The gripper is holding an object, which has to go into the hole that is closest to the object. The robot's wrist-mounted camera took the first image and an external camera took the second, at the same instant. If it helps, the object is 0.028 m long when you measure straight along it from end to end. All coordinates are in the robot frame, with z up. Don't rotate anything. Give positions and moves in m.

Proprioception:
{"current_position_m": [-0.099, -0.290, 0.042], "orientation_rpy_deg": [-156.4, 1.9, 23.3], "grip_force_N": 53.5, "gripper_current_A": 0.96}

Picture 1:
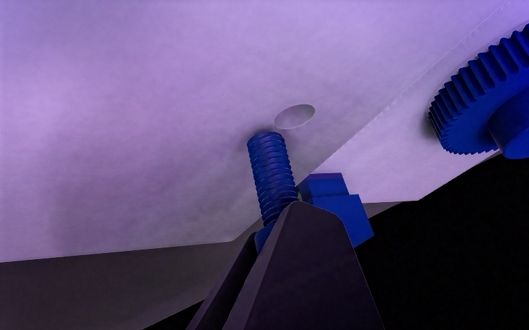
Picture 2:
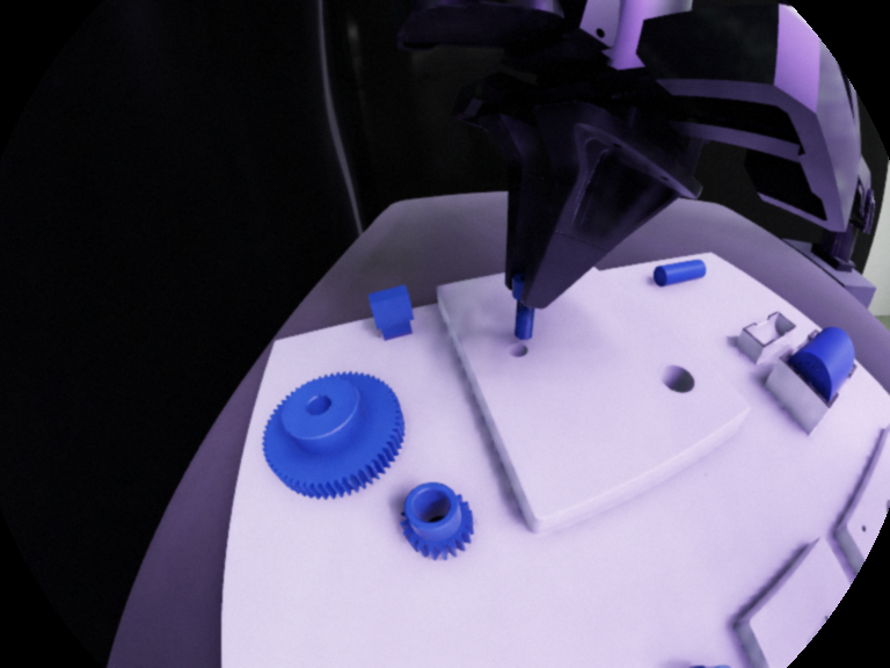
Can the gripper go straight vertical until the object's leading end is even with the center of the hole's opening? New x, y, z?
[-0.099, -0.290, 0.039]
